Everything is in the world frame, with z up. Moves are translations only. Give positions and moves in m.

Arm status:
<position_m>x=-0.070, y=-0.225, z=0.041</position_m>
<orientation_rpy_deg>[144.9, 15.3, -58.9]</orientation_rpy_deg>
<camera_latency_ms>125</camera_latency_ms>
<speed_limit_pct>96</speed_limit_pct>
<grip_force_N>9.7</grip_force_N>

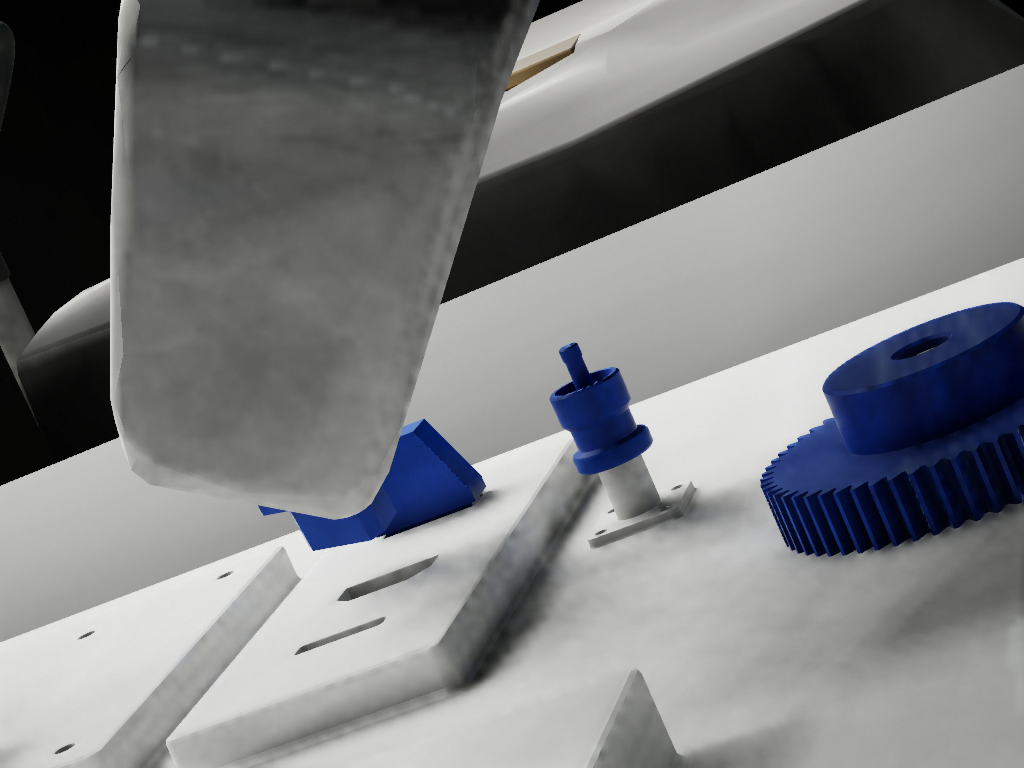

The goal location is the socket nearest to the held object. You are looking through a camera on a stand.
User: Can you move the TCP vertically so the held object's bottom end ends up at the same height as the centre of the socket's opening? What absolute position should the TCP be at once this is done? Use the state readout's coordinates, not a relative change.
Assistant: x=-0.070, y=-0.225, z=0.032
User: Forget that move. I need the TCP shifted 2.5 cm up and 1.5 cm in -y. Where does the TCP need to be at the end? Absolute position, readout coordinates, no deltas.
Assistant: x=-0.070, y=-0.240, z=0.066
